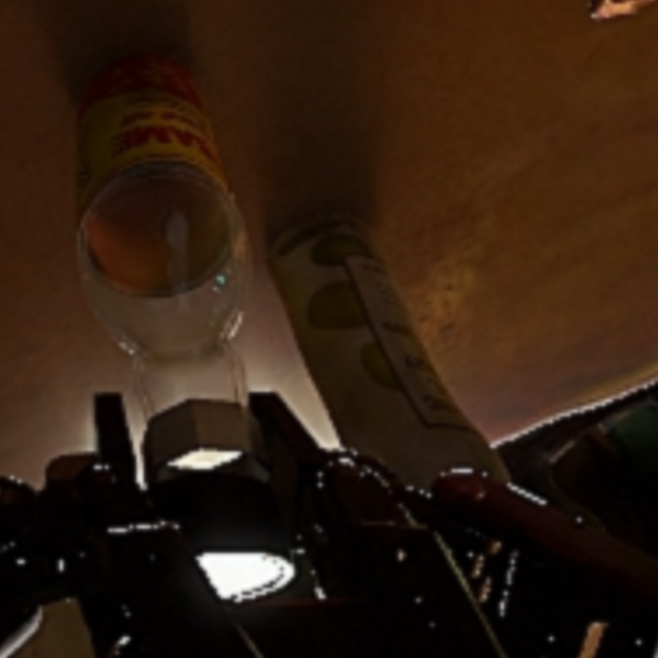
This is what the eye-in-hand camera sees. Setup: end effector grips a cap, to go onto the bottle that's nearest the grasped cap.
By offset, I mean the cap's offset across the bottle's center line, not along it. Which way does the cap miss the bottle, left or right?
left

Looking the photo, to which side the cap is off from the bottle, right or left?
Left

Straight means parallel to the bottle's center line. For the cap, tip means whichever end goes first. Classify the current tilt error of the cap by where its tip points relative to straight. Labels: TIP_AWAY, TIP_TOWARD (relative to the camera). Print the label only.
TIP_TOWARD

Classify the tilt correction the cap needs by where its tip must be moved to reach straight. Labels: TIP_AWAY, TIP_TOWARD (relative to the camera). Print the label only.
TIP_AWAY

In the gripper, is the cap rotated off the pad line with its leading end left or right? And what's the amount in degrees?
1° left

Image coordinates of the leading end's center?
(197, 505)

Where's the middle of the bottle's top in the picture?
(209, 484)

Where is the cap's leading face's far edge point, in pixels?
(202, 533)

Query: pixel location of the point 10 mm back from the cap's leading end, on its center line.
(204, 548)
